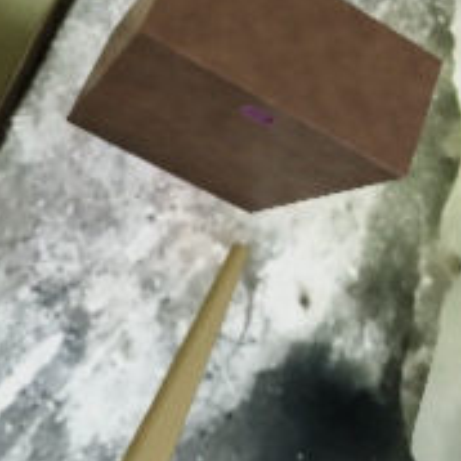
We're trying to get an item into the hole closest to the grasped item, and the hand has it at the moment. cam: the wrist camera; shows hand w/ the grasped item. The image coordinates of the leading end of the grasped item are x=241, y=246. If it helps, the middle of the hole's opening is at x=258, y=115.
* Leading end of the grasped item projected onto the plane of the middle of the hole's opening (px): x=291, y=119
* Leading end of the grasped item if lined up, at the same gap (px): x=208, y=238

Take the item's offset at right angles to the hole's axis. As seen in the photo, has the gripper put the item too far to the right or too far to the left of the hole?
It has put it too far to the right.

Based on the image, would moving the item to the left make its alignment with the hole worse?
No

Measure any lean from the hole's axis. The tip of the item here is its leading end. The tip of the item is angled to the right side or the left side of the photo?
It is angled to the right side.

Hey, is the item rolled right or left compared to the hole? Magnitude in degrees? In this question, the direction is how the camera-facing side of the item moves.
Unclear from this view: somewhere between 31 degrees left and 13 degrees right. A closer look or another angle would help.

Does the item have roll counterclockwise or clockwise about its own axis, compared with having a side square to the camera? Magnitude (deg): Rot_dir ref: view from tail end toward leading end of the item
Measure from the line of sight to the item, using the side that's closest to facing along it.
Can't tell exactly from this view: somewhere between 51 degrees clockwise and 7 degrees clockwise. A closer look or another angle would help.
